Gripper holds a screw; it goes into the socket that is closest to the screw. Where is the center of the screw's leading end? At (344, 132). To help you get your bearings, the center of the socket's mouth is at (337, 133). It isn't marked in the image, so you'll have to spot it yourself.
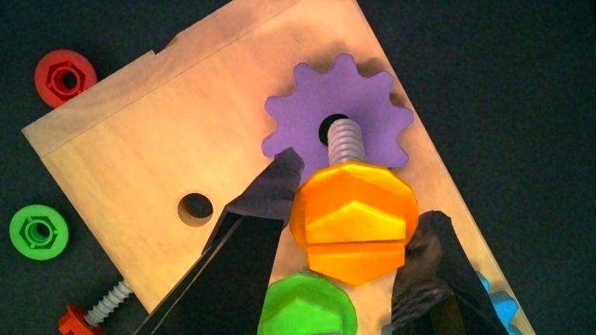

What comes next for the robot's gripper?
Swing the screw's tail end 3° to the right and 21° toward the top of the picture, pivoting on its leading end. Shift the screw 1.8 mm to the left and 0.9 mm toward the bottom of the picture. Then slide it straight in.
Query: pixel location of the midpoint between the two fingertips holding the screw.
(358, 185)
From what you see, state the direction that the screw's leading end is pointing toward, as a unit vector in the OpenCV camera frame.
[0.03, -0.54, 0.84]
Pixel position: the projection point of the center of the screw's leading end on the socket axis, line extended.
(339, 134)
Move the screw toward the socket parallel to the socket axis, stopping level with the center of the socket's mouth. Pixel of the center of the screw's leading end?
(343, 130)
